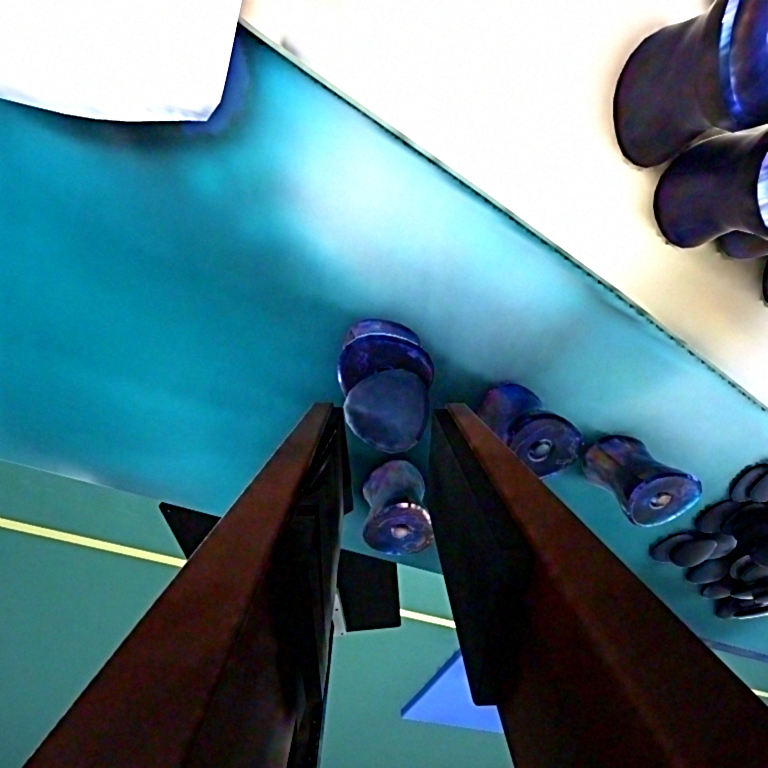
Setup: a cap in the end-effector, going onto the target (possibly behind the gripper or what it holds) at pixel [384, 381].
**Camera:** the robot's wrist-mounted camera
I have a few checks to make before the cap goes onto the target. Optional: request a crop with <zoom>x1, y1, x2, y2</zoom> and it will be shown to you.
<zoom>280, 270, 490, 480</zoom>
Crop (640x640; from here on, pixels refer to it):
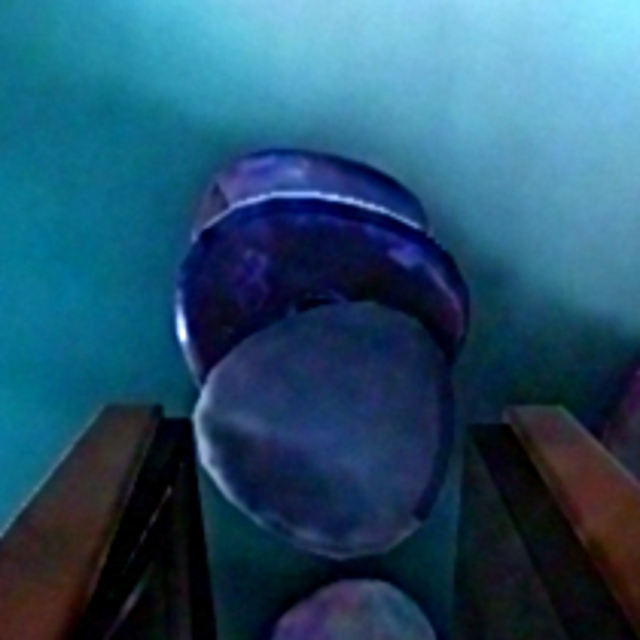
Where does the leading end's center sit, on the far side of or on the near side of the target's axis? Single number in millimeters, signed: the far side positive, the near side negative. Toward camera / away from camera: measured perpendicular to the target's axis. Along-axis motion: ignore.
6
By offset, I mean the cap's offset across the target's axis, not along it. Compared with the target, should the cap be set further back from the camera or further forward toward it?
Further forward
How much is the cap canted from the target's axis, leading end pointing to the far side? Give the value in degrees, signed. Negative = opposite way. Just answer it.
16.2
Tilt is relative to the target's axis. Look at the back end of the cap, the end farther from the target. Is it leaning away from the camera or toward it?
Toward it
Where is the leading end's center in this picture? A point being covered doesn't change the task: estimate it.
[331, 427]
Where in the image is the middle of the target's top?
[318, 338]
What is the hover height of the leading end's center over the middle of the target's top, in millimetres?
3 mm
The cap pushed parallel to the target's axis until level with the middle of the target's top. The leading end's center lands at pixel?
[329, 407]
